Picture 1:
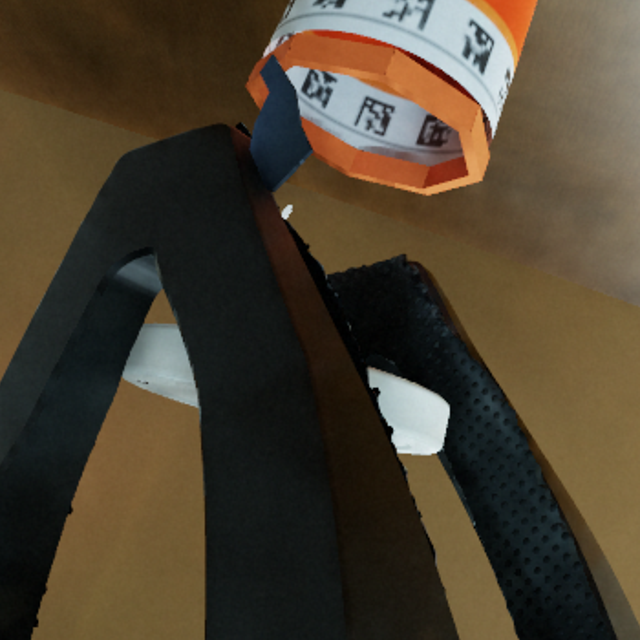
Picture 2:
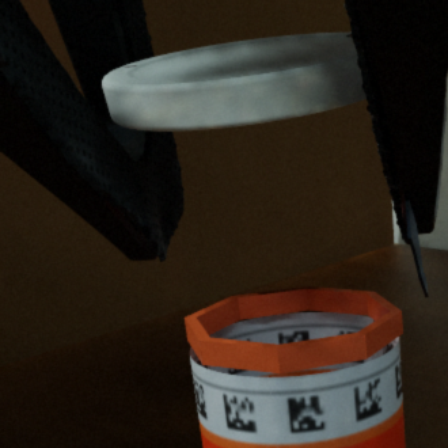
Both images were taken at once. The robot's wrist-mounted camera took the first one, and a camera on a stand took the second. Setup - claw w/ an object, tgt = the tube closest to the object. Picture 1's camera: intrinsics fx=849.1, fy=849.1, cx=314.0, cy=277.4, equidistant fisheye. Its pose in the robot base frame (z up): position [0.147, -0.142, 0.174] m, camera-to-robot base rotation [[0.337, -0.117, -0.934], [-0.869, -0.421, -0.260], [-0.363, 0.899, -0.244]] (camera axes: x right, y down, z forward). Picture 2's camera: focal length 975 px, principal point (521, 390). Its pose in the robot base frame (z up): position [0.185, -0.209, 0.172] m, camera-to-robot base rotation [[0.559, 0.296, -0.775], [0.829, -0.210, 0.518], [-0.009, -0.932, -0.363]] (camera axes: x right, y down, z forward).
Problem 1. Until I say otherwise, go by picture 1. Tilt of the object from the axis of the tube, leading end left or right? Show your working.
Leading end at (288, 371)
10 mm back along its center line: (266, 465)
If it were straight, that would be at (252, 461)
The difference has a component of 13.8 px right
At about 9.81 px/mm, that's 13.8 / 9.81 = 1.4 mm
Its back end leans asin(1.4 / 10) = 8° that way, so its leading end points left
Final answer: Left
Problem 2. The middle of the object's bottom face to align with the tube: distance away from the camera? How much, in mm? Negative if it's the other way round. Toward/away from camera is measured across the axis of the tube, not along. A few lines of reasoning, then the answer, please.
Picture 1: leading end at (288, 371), tube at (363, 132)
Picture 2: leading end at (257, 98), tube at (293, 314)
Let g be the gap along the axis, d the offset away from picture 1's camera, and s the offset to the right in picture 1
s ≈ 2.2 mm
In picture 1 it looks 25.5 mm out along the axis: 0.91 g + 0.41 d - 0.01 s = 25.5
In picture 2 it looks -1.8 mm across the axis (right is positive): -0.58 d - 0.81 s = -1.8
Solving: g = 28.0 mm, d = 0.0 mm
Final answer: 0.0
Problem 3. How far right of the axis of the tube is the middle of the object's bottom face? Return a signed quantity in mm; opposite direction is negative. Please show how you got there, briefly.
Leading end at (288, 371), tube at (363, 132)
Gap along the axis ≈ 28.0 mm
Pushed straight on, it lands at (381, 139)
Its miss has a component of 19.3 px right
Scale that way ≈ 8.91 px/mm
Offset = 19.3 / 8.91 = 2.2 mm
Final answer: +2.2
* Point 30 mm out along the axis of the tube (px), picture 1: (262, 381)
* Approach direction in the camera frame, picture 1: [0.36, -0.90, 0.24]
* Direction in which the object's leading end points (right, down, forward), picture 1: [0.23, -0.94, 0.25]
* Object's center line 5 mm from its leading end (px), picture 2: (248, 55)
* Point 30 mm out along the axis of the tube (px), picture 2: (270, 80)
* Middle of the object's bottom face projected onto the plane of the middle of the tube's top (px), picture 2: (280, 317)
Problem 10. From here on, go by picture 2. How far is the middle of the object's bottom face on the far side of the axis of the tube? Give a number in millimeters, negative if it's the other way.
-1.2
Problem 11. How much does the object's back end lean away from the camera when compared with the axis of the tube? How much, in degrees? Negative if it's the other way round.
-5
